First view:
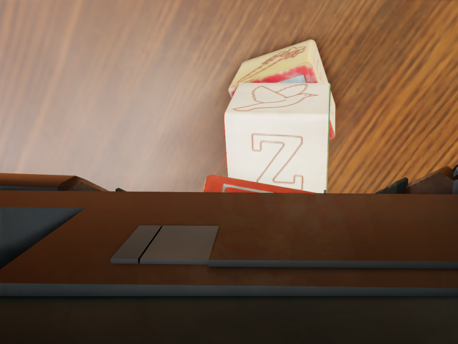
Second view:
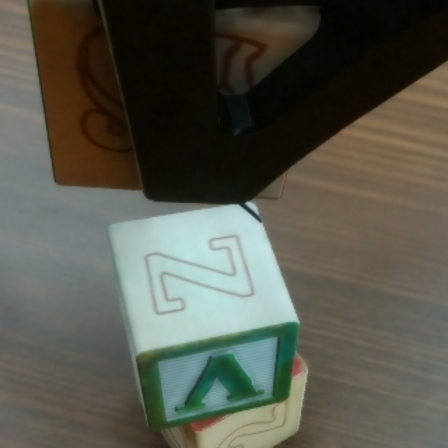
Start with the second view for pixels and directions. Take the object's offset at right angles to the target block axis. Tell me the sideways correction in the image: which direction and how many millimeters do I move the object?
Right, 3.0 mm
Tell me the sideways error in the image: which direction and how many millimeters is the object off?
Left, 3.0 mm
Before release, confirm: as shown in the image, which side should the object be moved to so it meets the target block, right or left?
Right
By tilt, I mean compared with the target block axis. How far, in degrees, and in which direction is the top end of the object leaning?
5° to the right
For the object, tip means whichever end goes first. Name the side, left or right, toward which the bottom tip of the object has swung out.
left
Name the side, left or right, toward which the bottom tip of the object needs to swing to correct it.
right
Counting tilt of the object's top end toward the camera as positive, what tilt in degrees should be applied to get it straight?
-6°
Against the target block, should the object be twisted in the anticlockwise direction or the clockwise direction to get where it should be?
anticlockwise
